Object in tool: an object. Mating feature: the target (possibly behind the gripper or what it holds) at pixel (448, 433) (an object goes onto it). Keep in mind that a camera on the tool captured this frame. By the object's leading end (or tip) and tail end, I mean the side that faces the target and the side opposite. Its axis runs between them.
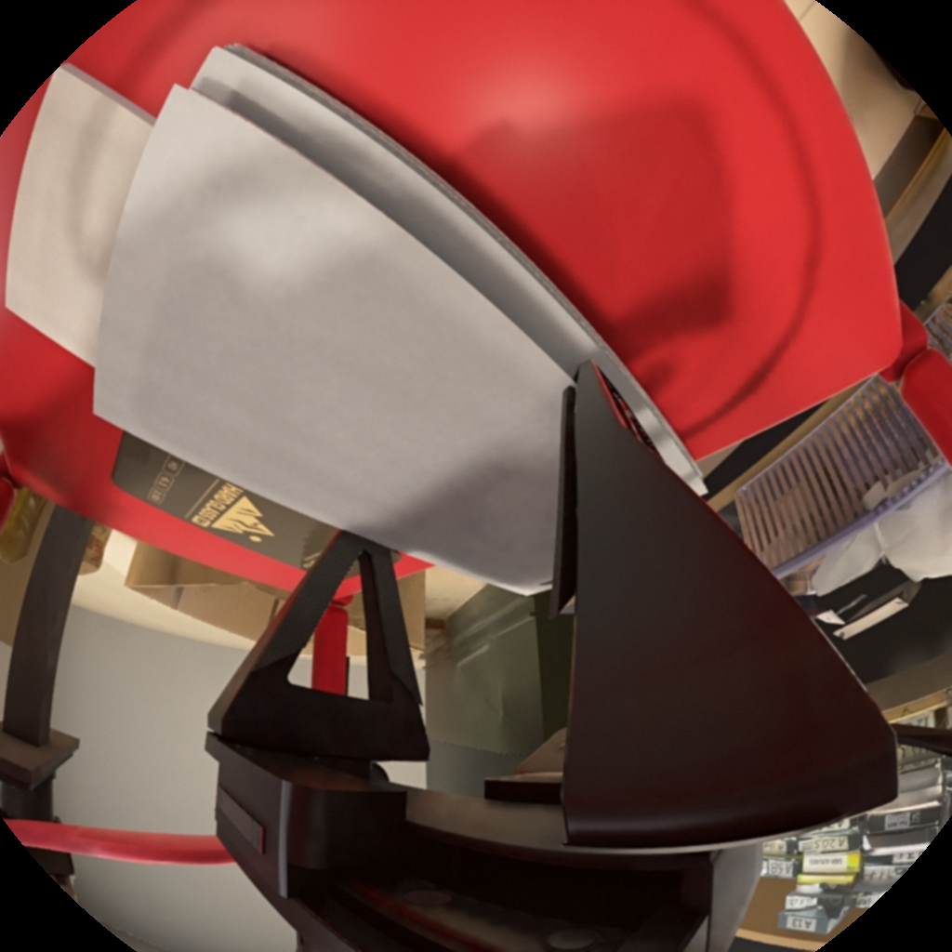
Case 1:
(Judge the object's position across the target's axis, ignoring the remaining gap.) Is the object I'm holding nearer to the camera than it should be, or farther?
It's farther than it should be.
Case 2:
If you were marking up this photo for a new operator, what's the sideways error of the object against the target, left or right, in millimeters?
Right, 0.7 mm
